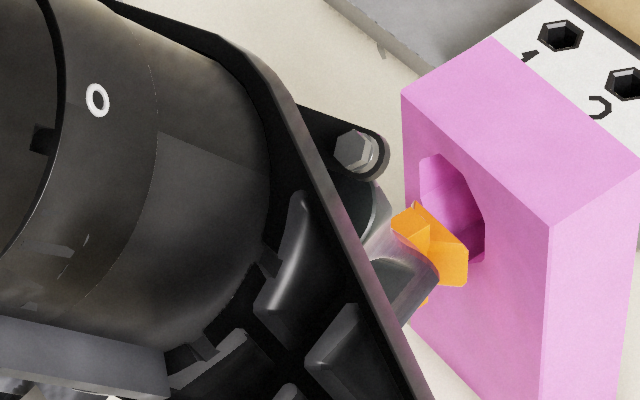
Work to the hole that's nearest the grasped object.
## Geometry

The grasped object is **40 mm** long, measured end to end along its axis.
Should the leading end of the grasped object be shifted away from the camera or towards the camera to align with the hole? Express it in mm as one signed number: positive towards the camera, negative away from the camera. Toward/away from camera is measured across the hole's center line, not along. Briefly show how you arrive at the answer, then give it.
Leading end at [441, 241], hole at [451, 210]
Gap along the axis ≈ 3.1 mm
Pushed straight in, it lands at [452, 234]
Its miss has a component of 12.4 px away from the camera
Scale that way ≈ 1.74 px/mm
Offset = 12.4 / 1.74 = 7.1 mm
Final answer: 7.1
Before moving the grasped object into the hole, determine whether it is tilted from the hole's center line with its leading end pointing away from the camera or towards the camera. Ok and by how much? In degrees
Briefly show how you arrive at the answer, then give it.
Leading end at [441, 241]
10 mm back along its center line: [407, 262]
If it were straight, that would be at [407, 263]
The difference has a component of 0.7 px towards the camera
At about 1.59 px/mm, that's 0.7 / 1.59 = 0.4 mm
Its tail end leans asin(0.4 / 10) = 2° that way, so its leading end points away from the camera
Final answer: away, 2 degrees
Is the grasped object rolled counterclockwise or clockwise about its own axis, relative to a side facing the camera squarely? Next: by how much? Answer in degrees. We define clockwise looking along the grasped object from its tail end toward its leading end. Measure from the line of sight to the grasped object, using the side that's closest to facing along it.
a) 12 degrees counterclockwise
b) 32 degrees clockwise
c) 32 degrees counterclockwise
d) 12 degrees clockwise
c
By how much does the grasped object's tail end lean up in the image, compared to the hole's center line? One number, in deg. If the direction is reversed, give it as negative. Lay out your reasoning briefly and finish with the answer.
Leading end at [441, 241]
10 mm back along its center line: [407, 262]
If it were straight, that would be at [407, 263]
The difference has a component of 0.6 px up in the image
At about 4.44 px/mm, that's 0.6 / 4.44 = 0.1 mm
Its tail end leans asin(0.1 / 10) = 1° that way, so its leading end points down in the image
Final answer: 1
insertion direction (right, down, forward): [0.80, -0.49, 0.34]
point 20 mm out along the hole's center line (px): [381, 255]
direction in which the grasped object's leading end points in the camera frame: [0.80, -0.47, 0.37]
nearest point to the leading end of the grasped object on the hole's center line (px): [440, 217]
